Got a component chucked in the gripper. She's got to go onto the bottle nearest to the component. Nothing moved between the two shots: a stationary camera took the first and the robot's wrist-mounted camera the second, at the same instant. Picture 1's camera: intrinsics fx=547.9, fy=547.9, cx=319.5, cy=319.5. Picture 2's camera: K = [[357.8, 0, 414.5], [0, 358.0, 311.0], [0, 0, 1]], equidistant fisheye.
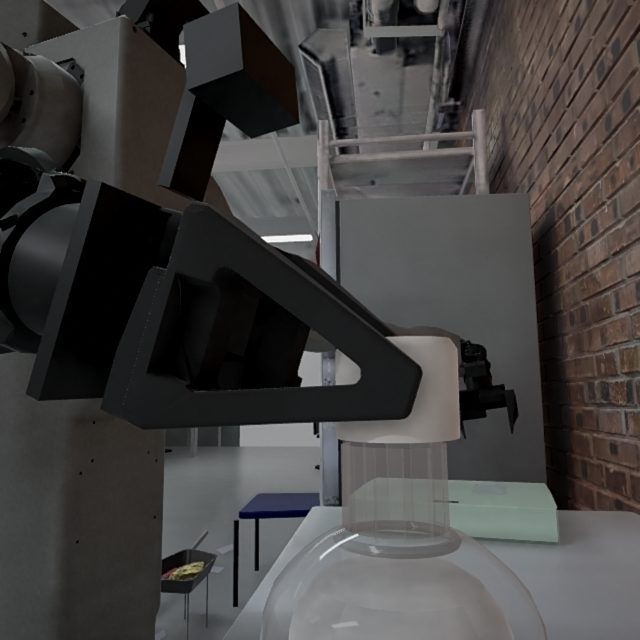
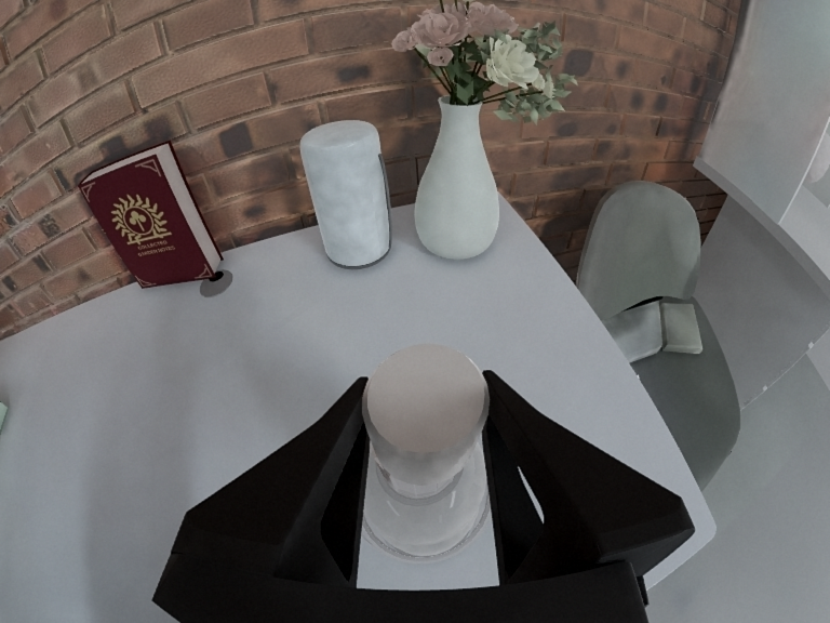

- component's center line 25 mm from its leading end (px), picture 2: [425, 401]
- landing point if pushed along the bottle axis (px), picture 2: [425, 434]
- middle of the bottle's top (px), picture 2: [417, 439]

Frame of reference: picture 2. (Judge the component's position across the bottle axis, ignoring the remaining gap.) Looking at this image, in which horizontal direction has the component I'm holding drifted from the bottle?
To the right.

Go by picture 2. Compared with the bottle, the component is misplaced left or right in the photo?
Right
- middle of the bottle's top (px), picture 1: [393, 443]
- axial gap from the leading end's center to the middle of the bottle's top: 2.3 mm
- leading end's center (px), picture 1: [396, 436]
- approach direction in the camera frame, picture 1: [0.01, 0.99, -0.14]
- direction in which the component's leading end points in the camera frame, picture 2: [0.02, 0.64, 0.77]
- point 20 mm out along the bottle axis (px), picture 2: [414, 418]

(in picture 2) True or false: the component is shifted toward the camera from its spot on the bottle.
False

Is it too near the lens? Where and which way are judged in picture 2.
No
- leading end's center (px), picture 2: [425, 432]
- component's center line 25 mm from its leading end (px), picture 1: [393, 354]
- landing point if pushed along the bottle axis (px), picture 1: [396, 444]
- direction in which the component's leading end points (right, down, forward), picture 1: [0.02, 0.99, -0.12]
